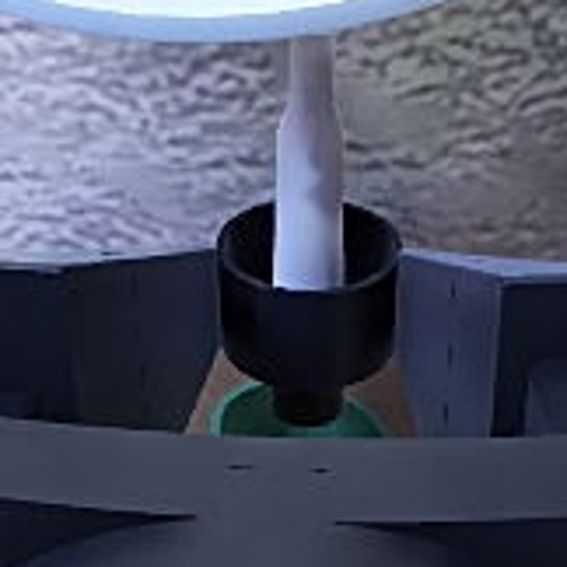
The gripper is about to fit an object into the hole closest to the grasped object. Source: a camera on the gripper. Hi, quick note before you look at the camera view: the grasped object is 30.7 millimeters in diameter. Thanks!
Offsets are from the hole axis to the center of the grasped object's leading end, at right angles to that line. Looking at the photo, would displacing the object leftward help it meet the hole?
No
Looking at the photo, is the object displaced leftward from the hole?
Yes
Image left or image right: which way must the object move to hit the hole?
Image right
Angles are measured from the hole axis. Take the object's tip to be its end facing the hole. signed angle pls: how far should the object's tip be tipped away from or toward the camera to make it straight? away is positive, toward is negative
-3°
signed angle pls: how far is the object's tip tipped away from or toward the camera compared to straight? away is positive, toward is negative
+3°
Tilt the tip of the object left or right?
Left
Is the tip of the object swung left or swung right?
It's swung right.
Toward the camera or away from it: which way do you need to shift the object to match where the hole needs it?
Away
